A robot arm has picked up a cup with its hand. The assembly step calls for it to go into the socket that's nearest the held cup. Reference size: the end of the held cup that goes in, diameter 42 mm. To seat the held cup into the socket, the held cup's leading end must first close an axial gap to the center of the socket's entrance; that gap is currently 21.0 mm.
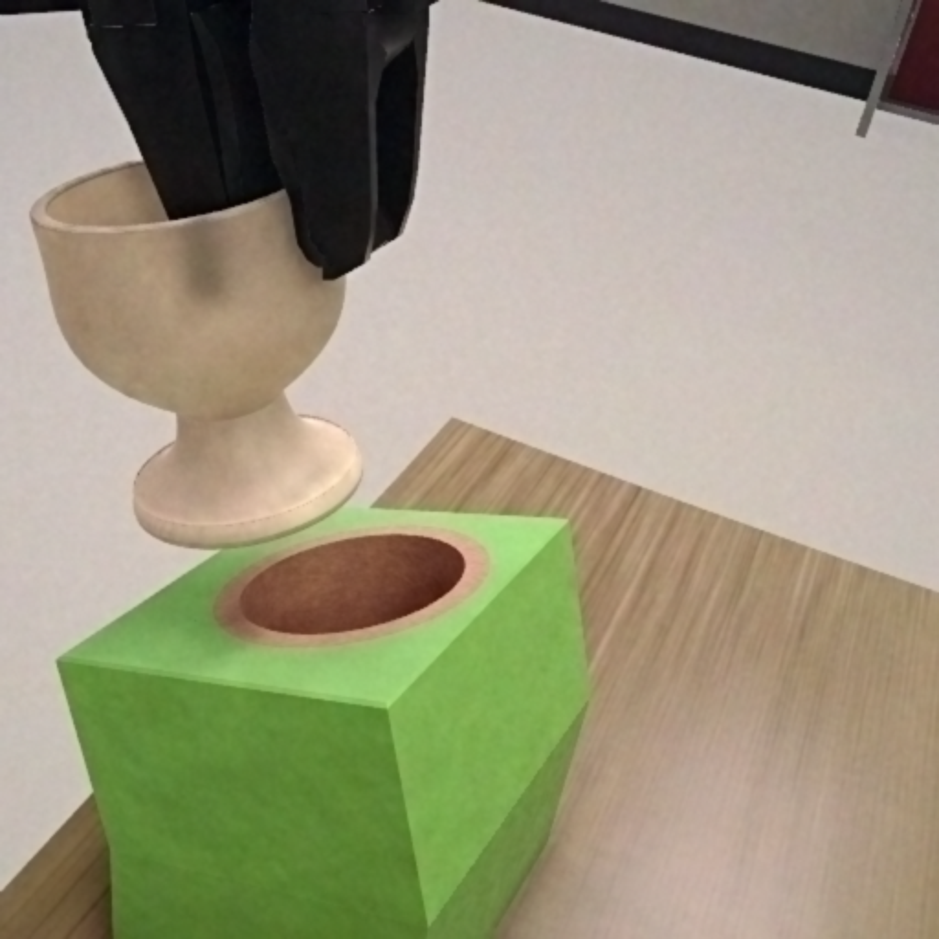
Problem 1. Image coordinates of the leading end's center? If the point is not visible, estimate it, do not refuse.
[250, 486]

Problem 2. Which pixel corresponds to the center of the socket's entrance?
[352, 580]

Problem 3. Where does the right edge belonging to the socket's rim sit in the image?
[463, 556]

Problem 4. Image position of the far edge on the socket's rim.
[341, 540]

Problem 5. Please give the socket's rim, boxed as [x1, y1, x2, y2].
[239, 534, 464, 634]

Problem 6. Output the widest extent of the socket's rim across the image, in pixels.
230 px

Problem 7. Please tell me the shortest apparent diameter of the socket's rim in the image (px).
91 px

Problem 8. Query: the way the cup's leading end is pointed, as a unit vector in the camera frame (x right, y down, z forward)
[0.11, 0.86, 0.49]

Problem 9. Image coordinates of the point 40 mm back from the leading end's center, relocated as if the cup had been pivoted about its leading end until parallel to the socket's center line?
[203, 270]

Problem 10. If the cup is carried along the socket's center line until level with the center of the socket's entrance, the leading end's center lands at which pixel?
[272, 589]

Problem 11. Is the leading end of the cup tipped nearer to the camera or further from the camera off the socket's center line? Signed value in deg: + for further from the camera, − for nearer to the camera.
10

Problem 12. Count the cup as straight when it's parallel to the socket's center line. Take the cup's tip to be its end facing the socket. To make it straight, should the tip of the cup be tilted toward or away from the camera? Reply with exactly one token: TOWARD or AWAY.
TOWARD

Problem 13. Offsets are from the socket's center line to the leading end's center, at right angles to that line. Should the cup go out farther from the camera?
No

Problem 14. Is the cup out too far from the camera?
Yes
